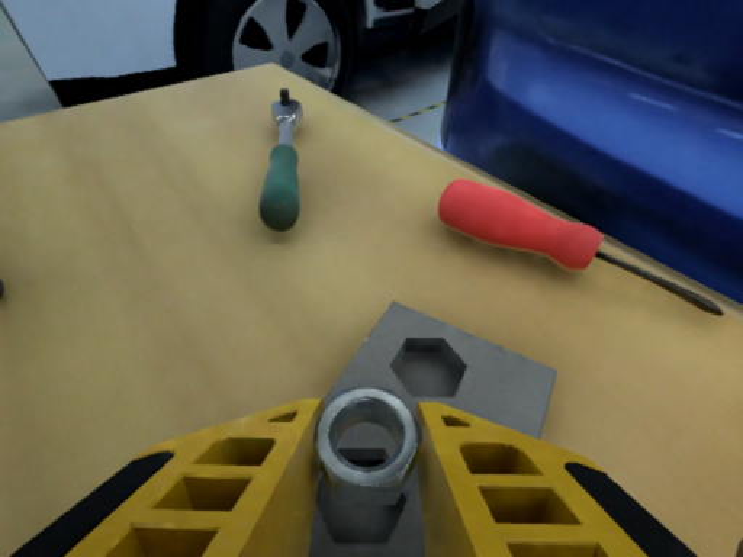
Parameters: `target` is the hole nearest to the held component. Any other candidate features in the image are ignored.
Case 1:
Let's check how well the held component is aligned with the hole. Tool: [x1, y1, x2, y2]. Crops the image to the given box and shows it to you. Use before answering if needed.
[270, 327, 500, 557]
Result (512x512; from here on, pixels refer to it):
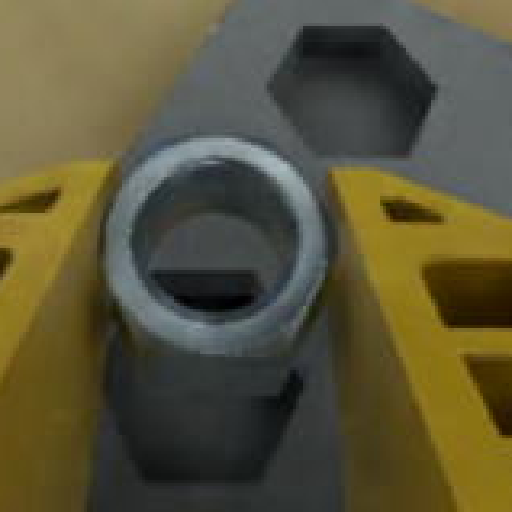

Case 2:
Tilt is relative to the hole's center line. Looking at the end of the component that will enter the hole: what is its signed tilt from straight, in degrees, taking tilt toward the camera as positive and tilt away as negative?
3.6°

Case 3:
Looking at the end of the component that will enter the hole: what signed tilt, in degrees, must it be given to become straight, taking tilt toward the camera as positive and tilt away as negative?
-3.6°

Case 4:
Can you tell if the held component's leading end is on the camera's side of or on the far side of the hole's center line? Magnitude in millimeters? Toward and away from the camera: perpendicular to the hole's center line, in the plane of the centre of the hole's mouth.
Far side, 2.0 mm
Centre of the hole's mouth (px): (202,368)
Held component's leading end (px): (214,284)
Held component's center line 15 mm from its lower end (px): (215,216)
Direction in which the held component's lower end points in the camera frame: [-0.02, 0.74, 0.67]

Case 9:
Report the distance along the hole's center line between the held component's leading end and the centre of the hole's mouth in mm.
Unclear when looking along the axis: about 16 to 29 mm. A look from the side would help.
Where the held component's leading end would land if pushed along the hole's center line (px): (215,349)
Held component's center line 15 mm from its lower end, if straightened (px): (212,226)
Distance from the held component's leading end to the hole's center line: 2.7 mm
